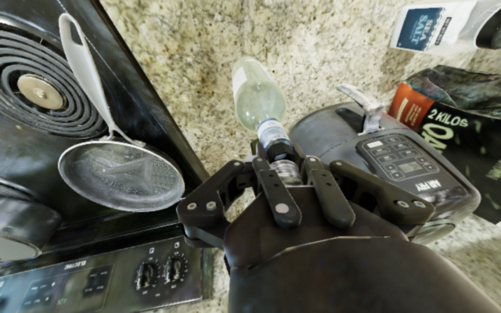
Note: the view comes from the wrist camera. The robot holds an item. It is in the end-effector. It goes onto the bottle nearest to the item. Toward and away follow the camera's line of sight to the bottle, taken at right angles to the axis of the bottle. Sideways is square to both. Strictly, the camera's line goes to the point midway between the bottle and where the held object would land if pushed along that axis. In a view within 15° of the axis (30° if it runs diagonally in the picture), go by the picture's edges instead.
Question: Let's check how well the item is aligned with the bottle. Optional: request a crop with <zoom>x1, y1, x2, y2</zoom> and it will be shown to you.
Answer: <zoom>220, 110, 320, 210</zoom>
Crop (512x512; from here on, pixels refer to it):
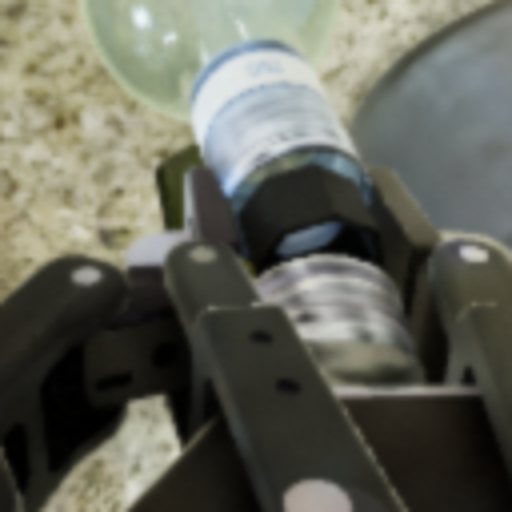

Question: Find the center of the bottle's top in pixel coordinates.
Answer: [320, 267]

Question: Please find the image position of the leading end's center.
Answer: [314, 315]

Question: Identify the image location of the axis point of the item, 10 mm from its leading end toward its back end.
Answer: [324, 360]

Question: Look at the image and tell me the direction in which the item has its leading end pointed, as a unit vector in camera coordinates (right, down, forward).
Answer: [-0.01, -0.66, 0.75]

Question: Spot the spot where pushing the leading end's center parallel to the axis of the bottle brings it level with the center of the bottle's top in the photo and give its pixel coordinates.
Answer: [305, 289]

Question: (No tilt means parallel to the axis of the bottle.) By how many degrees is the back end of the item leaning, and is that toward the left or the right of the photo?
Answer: 6°, toward the left.

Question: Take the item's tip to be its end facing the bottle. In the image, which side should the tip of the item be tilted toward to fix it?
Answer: Left

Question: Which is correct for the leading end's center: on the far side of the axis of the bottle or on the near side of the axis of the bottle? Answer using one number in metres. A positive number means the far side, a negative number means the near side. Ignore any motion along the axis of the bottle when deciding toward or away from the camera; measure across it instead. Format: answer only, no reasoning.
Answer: 0.0040

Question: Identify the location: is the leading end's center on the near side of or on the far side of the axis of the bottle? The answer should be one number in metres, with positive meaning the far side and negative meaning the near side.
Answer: 0.0040

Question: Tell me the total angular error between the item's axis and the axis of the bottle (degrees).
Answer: 6°
